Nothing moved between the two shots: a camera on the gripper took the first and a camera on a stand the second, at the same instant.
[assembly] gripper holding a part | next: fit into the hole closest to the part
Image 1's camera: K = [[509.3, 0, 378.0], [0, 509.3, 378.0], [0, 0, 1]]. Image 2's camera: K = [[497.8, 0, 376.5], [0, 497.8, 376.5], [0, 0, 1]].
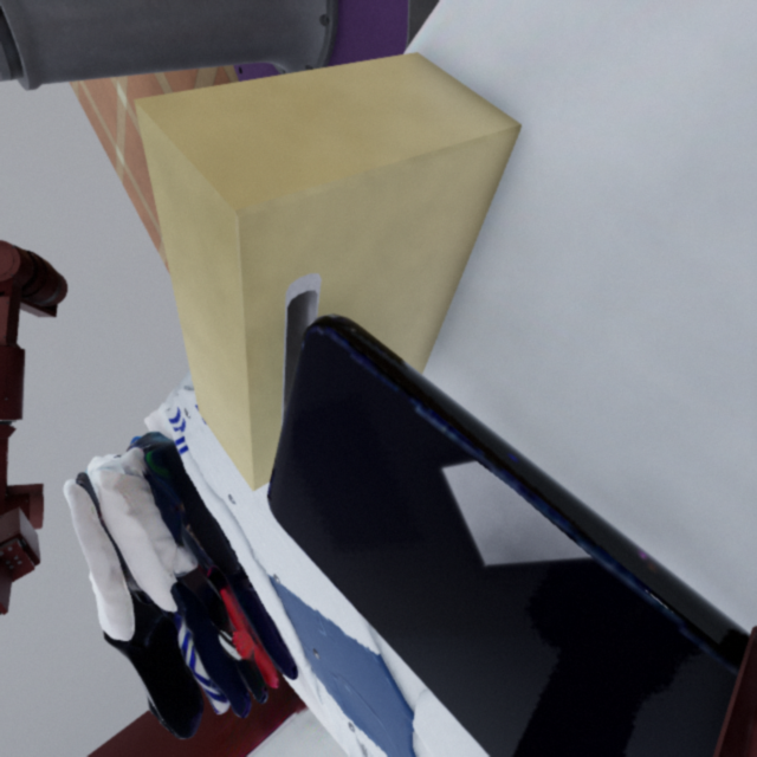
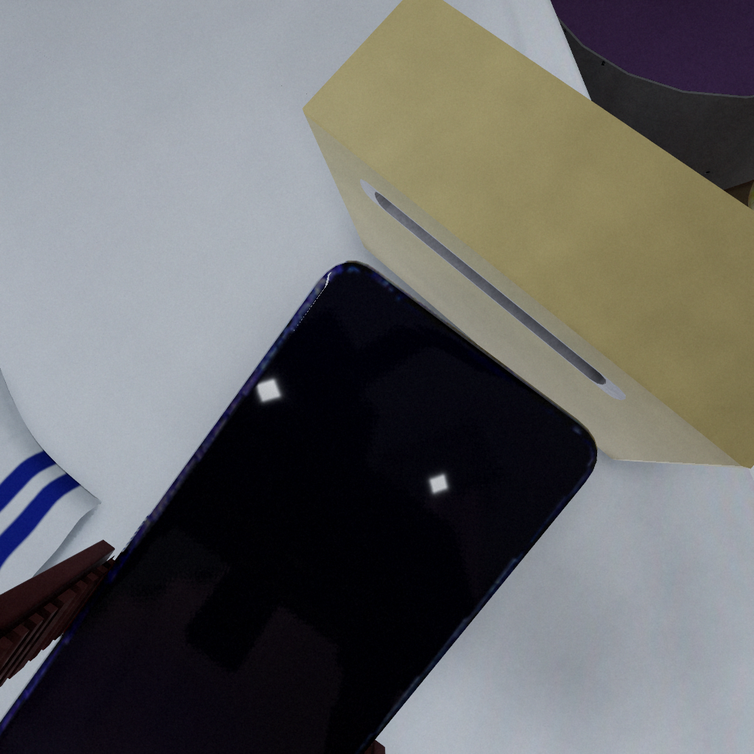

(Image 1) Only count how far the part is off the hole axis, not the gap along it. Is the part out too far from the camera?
No
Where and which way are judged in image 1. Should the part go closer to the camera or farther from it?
Farther
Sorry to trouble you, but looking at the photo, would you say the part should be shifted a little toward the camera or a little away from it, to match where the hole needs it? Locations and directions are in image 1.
away
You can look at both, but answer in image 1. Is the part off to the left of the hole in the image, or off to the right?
It's off to the left.
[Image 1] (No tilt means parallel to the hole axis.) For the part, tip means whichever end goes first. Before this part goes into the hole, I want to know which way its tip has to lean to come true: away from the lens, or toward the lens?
Toward the lens
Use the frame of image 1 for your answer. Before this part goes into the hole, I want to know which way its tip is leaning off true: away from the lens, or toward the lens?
Away from the lens
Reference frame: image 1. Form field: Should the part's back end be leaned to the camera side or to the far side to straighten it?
The back end should be leaned 2° to the far side.
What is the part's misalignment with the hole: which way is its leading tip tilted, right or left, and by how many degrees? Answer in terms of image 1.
Left, 7 degrees
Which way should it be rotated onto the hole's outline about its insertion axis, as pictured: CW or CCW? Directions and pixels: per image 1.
CCW
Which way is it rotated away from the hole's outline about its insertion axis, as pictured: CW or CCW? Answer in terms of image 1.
CW
